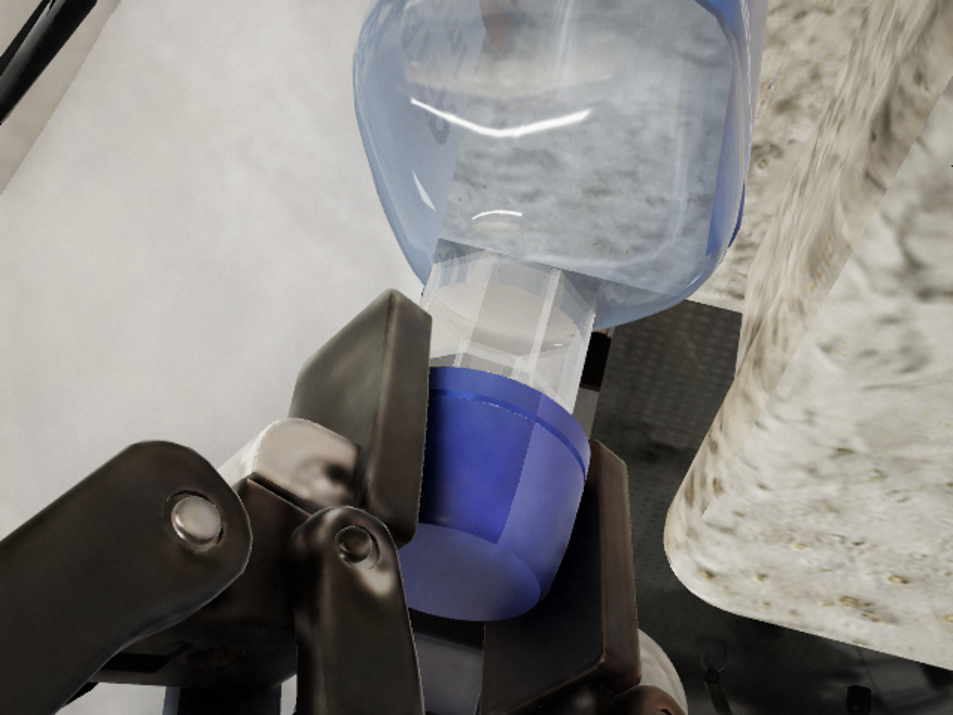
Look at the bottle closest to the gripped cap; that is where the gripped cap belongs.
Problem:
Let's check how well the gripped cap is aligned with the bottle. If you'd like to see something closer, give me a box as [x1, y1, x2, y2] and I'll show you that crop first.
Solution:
[190, 250, 600, 660]
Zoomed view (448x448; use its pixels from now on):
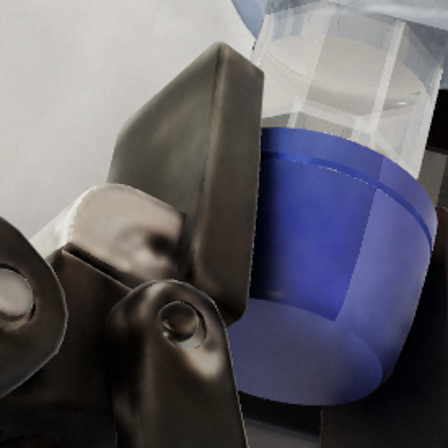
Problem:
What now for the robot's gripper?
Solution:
Tilt the gripped cap's tail end 3° to the far side, pivoting on its leading end. Then push it straight on.
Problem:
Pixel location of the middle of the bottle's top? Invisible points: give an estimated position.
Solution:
(316, 167)
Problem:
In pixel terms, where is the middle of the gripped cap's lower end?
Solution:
(312, 200)
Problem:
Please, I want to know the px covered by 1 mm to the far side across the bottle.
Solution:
4.1
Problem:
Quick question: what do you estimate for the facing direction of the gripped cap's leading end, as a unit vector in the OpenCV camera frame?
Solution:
[0.20, -0.77, 0.60]
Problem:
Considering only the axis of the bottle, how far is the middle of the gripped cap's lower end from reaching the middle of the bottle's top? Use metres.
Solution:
0.0048 m
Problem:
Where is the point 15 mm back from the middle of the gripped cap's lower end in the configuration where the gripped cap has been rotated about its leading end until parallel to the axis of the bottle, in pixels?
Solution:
(281, 306)
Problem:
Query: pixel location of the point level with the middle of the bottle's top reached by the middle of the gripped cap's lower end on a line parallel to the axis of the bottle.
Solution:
(321, 169)
